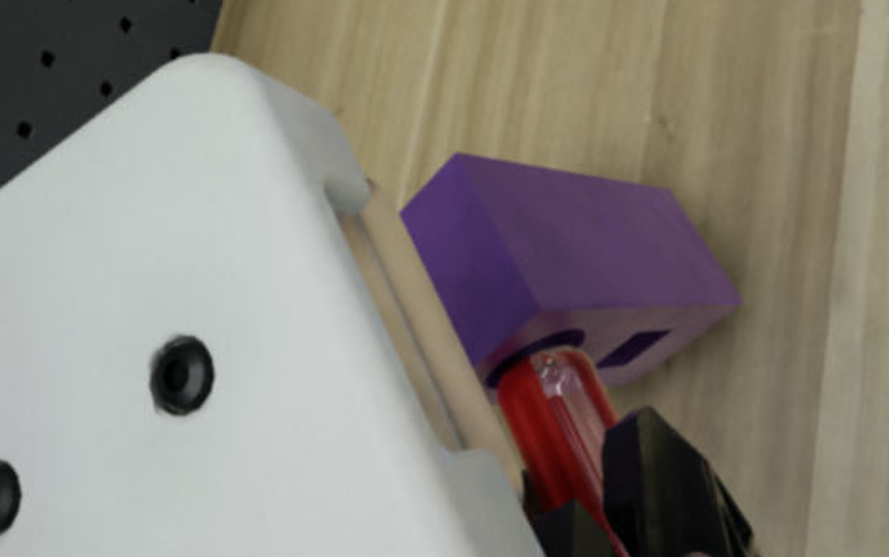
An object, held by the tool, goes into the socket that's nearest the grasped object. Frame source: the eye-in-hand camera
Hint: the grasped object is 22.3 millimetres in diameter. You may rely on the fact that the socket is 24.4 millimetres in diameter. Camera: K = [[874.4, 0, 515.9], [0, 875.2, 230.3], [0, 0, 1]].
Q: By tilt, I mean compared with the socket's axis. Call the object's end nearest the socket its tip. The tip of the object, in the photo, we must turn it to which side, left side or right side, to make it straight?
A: left
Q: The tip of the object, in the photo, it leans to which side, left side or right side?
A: right
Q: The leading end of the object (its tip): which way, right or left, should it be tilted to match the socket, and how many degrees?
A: Left, 2.7°
